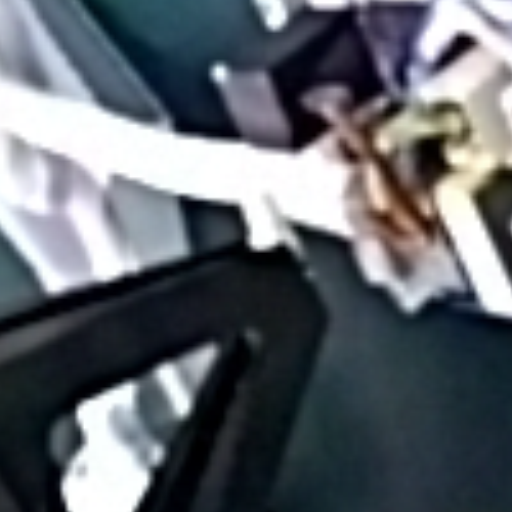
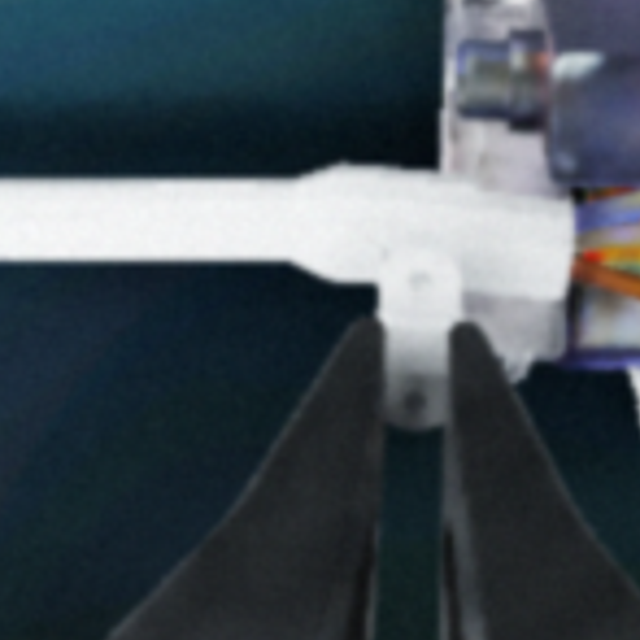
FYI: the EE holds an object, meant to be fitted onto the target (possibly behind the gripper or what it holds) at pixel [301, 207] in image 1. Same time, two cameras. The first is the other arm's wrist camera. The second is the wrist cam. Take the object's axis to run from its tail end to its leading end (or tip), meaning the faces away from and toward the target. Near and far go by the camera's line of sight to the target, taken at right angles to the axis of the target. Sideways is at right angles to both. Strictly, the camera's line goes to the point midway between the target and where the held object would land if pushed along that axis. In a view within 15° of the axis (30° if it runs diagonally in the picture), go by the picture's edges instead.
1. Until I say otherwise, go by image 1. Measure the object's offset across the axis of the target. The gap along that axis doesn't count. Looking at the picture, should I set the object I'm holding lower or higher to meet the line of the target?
higher
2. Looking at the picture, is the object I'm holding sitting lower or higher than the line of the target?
lower
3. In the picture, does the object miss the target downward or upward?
It misses downward in the picture.
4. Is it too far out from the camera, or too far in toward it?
Too far out from the camera, 3 mm.
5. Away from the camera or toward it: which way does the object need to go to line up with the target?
toward
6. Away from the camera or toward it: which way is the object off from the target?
away
